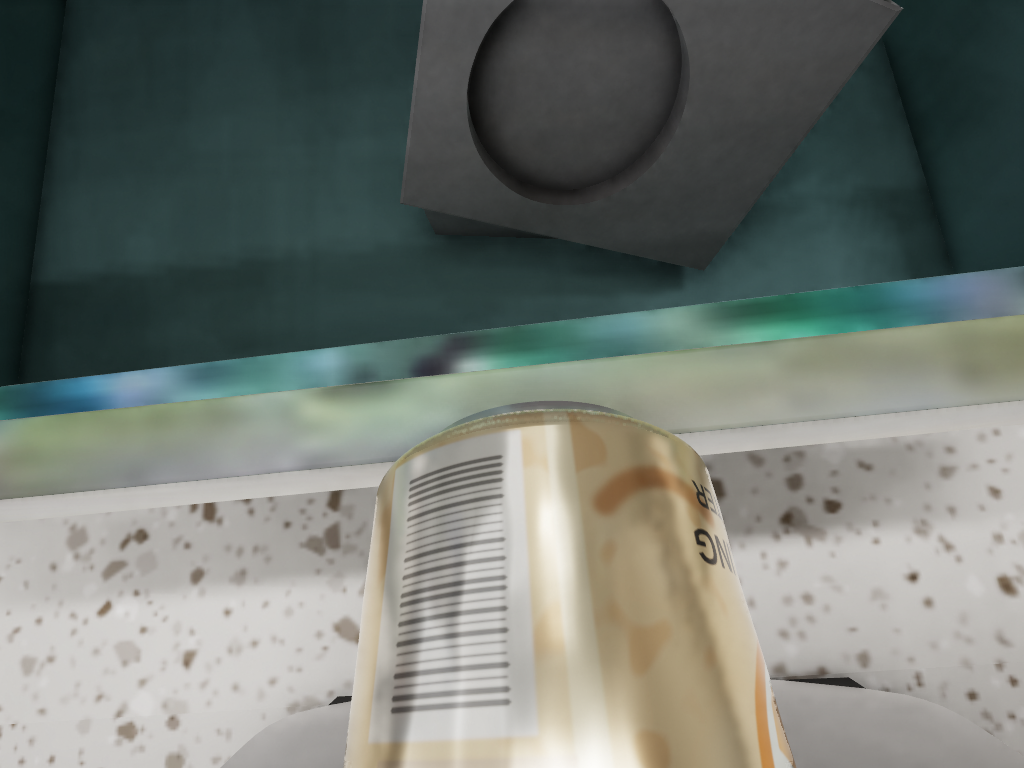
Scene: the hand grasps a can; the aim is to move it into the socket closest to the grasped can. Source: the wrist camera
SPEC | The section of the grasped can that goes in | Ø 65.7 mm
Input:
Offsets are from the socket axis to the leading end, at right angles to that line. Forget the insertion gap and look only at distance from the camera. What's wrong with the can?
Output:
Too far from the camera.
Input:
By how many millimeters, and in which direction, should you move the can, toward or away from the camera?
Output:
17.1 mm toward the camera
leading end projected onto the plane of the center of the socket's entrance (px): [516, 172]
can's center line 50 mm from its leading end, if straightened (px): [559, 746]
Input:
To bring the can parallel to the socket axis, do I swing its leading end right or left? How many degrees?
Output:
0°
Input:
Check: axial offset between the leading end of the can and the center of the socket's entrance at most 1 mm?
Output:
no
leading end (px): [538, 460]
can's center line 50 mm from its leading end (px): [561, 746]
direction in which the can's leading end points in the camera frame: [-0.04, -0.82, 0.57]
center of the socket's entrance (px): [576, 108]
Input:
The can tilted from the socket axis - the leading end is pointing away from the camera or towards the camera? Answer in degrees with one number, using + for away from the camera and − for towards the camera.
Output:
-1
